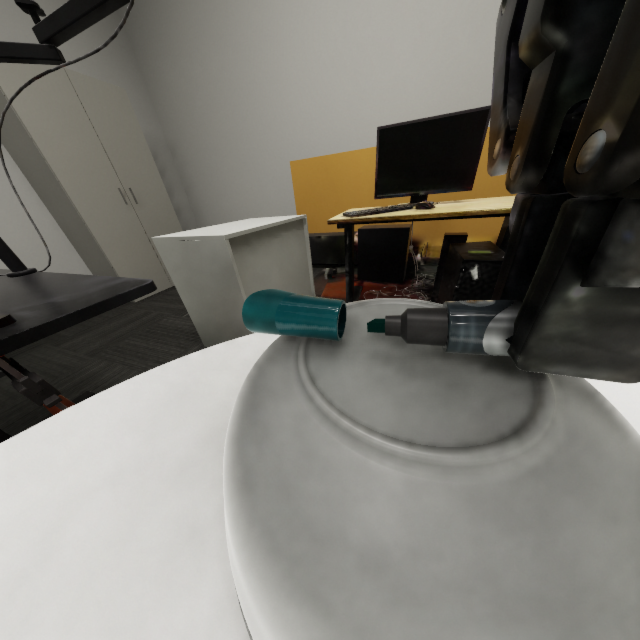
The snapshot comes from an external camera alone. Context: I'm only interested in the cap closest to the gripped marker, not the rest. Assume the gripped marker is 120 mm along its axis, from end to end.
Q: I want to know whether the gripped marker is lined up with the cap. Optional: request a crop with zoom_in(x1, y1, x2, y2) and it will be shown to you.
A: zoom_in(300, 230, 470, 400)
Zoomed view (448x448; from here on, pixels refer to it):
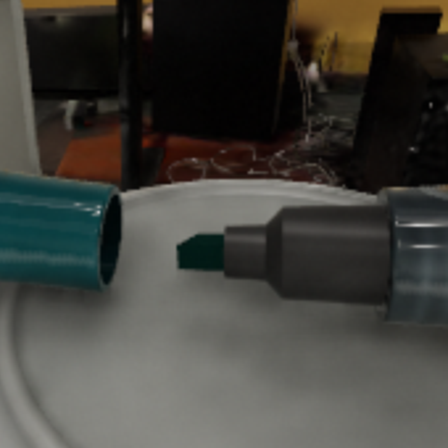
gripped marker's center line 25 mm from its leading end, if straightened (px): (384, 277)
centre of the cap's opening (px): (111, 239)
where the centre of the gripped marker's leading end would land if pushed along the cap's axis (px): (106, 244)

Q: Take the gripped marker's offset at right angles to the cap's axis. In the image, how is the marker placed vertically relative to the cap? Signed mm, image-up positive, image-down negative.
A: -0.8 mm

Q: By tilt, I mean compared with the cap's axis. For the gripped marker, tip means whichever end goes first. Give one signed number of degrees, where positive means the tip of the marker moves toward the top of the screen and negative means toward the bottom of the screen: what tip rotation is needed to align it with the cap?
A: 6
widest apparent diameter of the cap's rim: 91 px
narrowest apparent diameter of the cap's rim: 19 px
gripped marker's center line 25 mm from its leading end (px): (389, 258)
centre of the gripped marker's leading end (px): (179, 253)
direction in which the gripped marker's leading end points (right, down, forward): [-0.92, -0.01, 0.39]

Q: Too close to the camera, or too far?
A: Too close.
